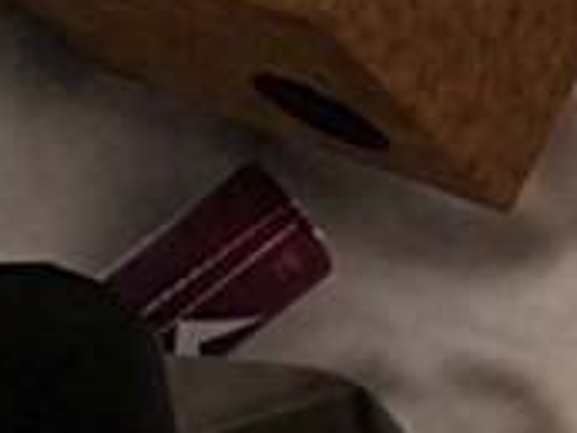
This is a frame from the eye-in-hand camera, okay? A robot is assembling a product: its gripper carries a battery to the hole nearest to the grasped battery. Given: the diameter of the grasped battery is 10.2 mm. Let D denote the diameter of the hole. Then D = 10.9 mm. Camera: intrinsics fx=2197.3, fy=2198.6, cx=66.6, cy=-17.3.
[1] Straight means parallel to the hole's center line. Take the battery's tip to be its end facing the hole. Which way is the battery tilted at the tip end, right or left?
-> Right
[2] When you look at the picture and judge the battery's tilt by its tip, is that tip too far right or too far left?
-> The tip is too far right.
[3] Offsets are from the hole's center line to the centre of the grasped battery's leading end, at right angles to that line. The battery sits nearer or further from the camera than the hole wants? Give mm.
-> Further, 8.6 mm.
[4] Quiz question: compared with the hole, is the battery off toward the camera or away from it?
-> Away from it
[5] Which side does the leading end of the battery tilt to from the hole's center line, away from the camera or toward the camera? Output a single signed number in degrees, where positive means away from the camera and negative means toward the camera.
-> -1
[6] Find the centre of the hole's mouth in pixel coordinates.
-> (320, 112)
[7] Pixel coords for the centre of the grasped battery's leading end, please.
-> (295, 212)
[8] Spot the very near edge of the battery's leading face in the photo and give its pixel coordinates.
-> (301, 201)
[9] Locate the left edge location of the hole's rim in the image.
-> (251, 76)
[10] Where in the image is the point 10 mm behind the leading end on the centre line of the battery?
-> (188, 297)
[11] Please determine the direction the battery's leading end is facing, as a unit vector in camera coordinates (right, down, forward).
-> [0.79, -0.60, 0.14]
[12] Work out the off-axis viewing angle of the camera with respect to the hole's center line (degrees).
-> 77°
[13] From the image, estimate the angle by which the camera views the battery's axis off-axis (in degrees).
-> 81°
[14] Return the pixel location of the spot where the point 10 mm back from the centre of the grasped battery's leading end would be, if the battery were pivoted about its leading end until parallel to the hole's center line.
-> (232, 333)
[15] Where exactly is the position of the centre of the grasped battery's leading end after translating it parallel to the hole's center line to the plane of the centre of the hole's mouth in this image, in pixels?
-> (330, 146)
